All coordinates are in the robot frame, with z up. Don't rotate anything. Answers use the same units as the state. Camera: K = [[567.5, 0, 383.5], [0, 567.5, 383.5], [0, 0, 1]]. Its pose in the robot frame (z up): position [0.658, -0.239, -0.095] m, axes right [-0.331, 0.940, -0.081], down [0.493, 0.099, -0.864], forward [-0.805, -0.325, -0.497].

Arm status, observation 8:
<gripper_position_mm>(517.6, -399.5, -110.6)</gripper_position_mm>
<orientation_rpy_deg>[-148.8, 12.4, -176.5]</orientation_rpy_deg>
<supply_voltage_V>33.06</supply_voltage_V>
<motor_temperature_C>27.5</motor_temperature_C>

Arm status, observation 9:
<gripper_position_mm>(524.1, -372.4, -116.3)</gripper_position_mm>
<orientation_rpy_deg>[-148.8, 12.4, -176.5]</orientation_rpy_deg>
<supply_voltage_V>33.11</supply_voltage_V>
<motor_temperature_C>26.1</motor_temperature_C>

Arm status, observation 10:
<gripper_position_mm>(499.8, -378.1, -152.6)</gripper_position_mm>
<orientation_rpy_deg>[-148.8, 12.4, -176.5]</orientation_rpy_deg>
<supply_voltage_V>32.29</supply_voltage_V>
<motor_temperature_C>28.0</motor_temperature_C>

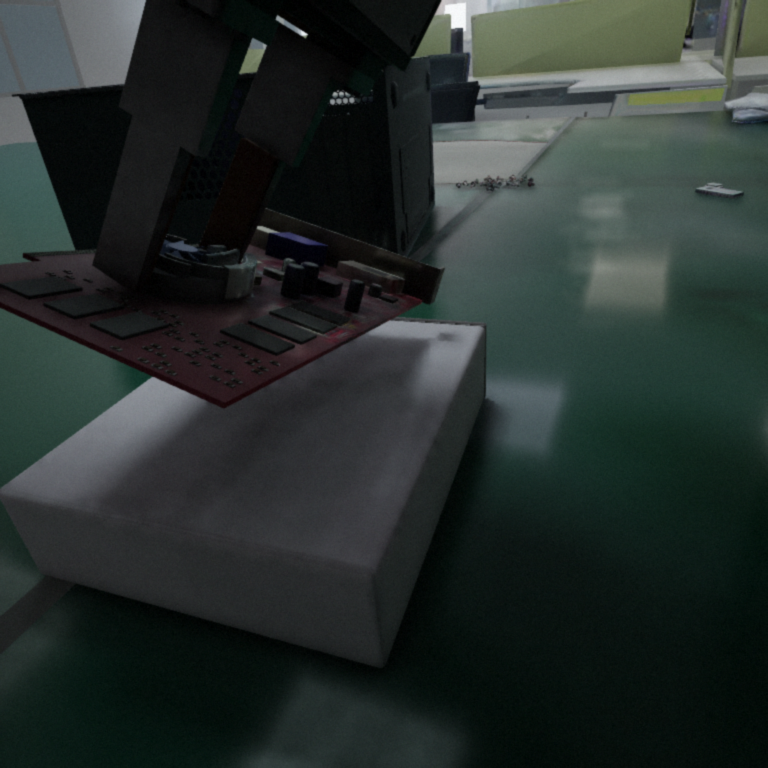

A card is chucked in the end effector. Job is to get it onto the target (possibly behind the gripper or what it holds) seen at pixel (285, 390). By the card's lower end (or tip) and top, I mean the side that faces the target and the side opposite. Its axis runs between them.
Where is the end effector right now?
(499.8, -378.1, -152.6)

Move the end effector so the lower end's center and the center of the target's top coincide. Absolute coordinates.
(492.6, -373.7, -201.6)
